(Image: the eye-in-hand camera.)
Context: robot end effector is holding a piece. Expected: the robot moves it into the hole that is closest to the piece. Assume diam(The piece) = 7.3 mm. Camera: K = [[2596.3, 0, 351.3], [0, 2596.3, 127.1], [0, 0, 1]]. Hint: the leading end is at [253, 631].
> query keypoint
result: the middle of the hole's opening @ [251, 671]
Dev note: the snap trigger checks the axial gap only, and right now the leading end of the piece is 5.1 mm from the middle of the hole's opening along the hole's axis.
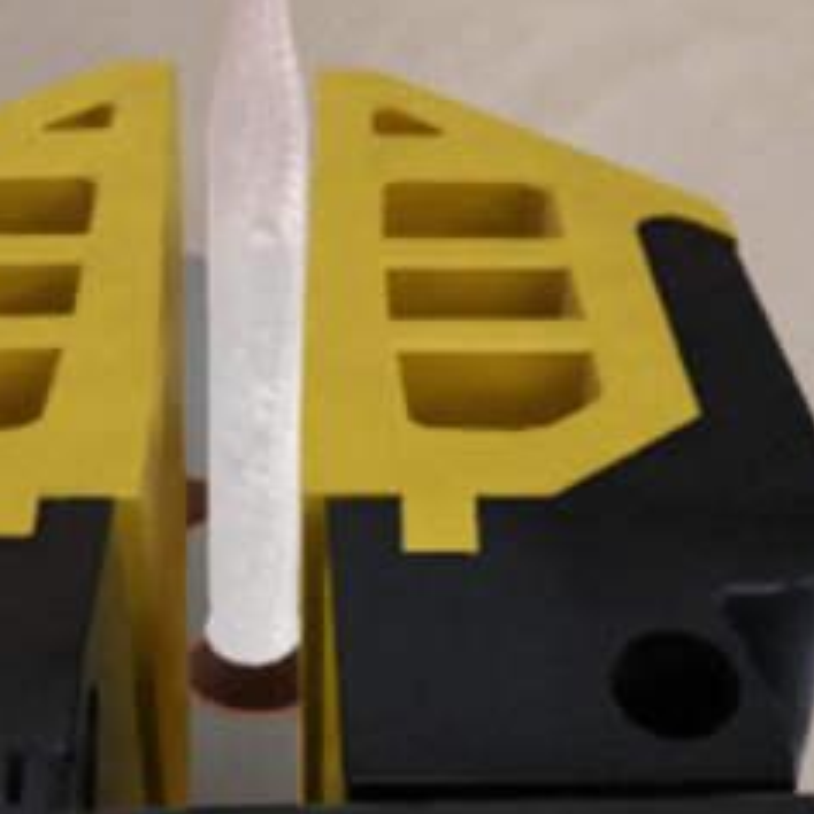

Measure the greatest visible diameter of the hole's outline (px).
137

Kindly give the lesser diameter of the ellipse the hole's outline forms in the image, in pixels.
76

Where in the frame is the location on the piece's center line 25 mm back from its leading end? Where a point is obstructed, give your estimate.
[256, 378]

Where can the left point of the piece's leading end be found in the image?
[206, 628]

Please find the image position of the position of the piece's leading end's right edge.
[300, 633]

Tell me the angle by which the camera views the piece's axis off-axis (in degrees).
46

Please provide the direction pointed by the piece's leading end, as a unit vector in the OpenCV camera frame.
[-0.03, 0.84, 0.54]

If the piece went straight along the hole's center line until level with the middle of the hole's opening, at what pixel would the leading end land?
[248, 686]

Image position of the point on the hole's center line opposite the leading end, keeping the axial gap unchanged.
[256, 616]

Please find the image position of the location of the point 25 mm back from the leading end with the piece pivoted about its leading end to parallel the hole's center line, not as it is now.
[281, 345]

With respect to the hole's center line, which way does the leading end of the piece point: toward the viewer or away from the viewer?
Away

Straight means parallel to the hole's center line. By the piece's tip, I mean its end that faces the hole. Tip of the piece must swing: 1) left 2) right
1

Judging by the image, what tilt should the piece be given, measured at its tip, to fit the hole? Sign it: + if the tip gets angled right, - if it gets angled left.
-4°

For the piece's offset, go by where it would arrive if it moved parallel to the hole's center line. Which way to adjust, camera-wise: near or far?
Far.

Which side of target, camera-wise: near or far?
Near.
